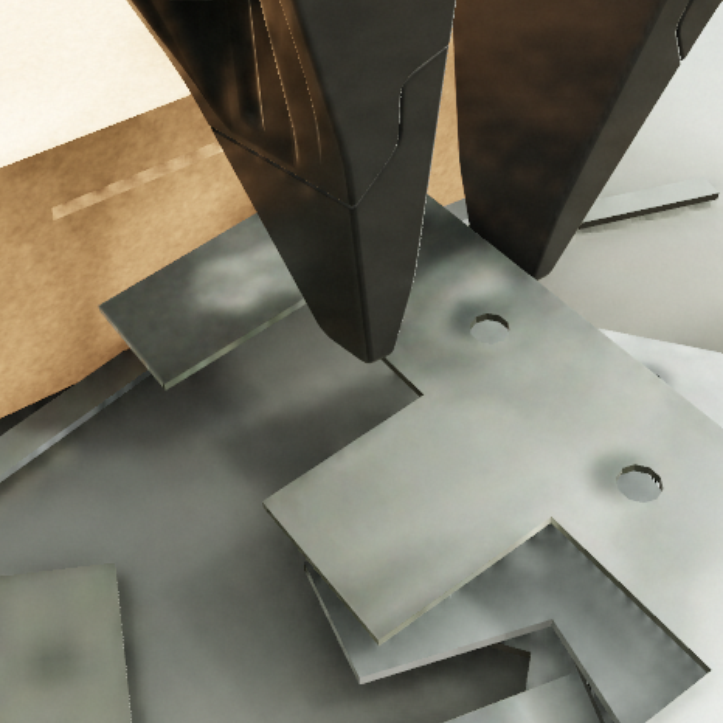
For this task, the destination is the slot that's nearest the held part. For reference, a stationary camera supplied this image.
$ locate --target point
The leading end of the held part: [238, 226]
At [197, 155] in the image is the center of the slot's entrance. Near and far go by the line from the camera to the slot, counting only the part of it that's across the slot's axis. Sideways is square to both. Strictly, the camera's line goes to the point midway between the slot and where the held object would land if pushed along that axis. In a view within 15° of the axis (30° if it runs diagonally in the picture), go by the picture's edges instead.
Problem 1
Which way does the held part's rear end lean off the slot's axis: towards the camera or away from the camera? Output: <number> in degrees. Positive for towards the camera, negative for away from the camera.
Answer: -2
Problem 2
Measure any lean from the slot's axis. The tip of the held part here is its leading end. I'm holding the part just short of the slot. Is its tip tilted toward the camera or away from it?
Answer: Toward the camera.
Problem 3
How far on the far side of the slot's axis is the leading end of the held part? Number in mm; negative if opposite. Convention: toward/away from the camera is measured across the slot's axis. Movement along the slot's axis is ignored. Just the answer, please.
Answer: 4.6
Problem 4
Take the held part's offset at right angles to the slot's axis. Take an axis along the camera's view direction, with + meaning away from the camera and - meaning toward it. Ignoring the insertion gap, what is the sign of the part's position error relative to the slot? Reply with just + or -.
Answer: +
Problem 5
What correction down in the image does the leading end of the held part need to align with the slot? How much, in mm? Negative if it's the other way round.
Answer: -3.7
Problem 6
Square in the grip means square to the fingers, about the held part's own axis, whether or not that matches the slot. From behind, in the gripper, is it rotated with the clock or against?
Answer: against
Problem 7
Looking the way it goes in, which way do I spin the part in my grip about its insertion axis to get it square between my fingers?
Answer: Clockwise
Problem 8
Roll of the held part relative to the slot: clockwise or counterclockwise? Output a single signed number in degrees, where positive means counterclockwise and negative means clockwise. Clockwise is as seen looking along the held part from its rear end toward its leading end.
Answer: 9
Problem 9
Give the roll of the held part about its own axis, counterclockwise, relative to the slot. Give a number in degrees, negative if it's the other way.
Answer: 9
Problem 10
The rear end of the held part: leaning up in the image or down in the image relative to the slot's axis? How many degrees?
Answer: Down, 1 degree
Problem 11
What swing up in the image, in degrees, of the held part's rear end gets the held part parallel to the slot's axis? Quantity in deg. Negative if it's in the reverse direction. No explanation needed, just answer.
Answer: 1
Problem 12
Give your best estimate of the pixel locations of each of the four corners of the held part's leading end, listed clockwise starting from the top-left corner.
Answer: [98, 305], [368, 146], [369, 153], [99, 311]
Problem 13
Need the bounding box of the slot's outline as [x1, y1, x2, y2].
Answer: [51, 96, 329, 220]
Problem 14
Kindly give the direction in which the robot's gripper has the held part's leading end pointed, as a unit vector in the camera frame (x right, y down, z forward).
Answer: [-0.51, -0.54, 0.67]
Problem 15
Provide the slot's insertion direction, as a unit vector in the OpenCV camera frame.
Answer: [-0.50, -0.51, 0.70]
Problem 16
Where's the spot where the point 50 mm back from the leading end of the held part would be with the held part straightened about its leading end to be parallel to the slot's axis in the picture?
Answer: [473, 444]
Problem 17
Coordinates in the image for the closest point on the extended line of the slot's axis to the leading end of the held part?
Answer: [240, 194]
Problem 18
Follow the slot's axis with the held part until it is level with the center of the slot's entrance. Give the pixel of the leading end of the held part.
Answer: [195, 187]
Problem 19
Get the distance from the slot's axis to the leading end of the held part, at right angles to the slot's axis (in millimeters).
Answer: 5.9 mm
